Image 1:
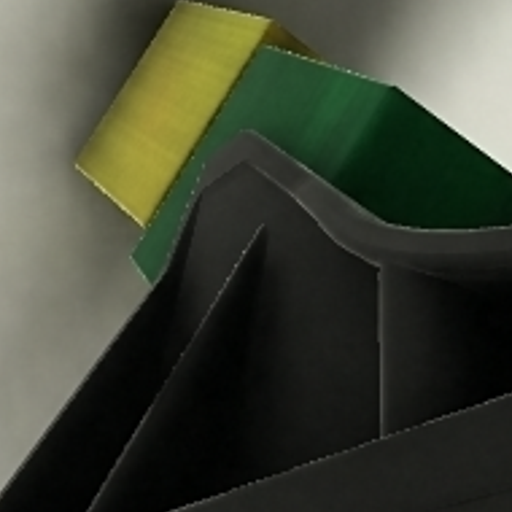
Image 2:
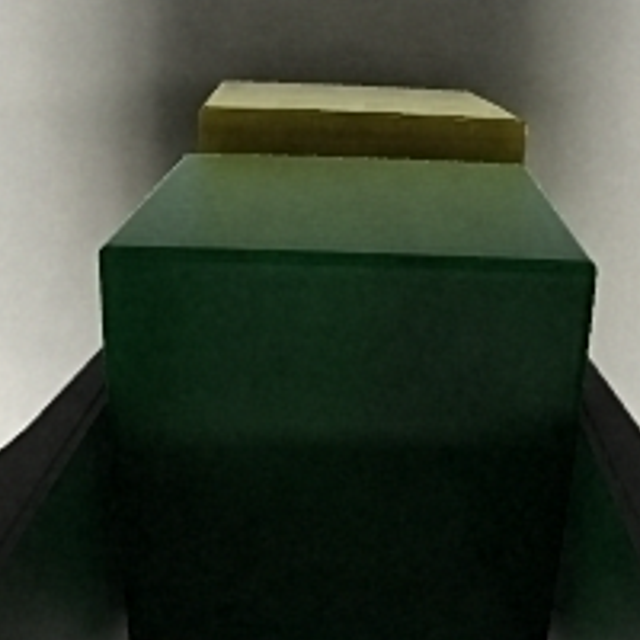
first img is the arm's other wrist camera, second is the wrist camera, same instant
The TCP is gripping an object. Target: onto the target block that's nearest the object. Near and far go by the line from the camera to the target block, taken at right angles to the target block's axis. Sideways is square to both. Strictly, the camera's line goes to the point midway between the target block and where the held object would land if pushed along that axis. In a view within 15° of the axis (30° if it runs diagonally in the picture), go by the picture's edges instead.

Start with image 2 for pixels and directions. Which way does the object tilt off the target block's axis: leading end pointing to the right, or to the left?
Right
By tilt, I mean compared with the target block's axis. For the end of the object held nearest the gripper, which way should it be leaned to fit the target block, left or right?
right
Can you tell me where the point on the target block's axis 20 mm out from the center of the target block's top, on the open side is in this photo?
(366, 311)
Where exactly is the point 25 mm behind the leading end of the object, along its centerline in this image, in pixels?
(346, 385)
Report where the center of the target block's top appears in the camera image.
(357, 273)
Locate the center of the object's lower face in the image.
(350, 319)
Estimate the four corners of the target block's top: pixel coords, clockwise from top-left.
(197, 105), (530, 119), (501, 424), (195, 418)
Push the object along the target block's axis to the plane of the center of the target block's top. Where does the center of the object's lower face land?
(348, 308)
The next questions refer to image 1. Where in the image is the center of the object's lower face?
(288, 202)
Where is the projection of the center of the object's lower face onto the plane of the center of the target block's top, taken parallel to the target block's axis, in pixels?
(276, 195)
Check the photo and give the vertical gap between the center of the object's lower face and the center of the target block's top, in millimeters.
5.2
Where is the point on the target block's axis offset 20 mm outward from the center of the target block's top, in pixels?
(344, 201)
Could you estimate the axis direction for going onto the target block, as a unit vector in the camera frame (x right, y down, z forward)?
[-0.55, -0.22, 0.81]
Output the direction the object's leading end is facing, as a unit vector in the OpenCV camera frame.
[-0.47, -0.22, 0.85]
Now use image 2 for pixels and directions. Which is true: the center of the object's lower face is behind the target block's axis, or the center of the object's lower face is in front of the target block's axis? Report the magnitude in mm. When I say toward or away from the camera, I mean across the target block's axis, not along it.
5.4 mm behind
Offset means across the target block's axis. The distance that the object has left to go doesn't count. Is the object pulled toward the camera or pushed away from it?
pushed
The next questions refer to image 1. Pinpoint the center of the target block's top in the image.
(293, 175)
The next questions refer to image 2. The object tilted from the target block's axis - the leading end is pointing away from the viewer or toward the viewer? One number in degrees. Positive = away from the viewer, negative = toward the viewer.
-1
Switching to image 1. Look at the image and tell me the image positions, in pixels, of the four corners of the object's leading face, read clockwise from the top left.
(261, 42), (424, 156), (312, 343), (127, 257)
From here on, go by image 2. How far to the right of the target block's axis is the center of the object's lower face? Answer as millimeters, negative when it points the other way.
-2.5
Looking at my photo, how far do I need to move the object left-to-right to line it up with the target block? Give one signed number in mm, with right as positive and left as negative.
+2.5 mm
